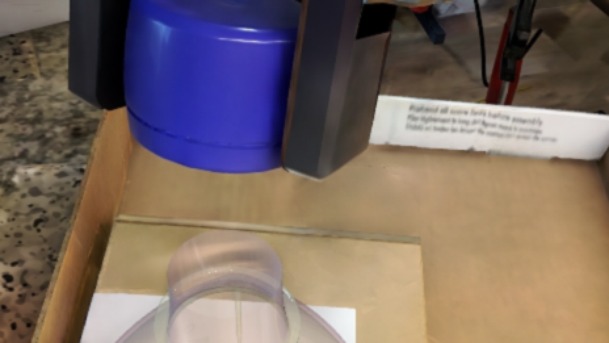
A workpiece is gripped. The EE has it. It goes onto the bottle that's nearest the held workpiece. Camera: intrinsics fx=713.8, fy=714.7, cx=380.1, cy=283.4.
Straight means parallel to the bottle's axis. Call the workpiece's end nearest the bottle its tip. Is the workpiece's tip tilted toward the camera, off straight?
Yes.

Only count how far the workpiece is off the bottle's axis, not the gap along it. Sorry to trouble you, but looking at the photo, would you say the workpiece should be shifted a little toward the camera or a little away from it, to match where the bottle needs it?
toward

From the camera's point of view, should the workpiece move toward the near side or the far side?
Toward the near side.

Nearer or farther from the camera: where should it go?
nearer

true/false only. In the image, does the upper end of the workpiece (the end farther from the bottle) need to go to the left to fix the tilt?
true

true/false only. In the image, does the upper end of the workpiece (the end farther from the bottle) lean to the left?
false

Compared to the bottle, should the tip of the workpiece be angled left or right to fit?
Right.
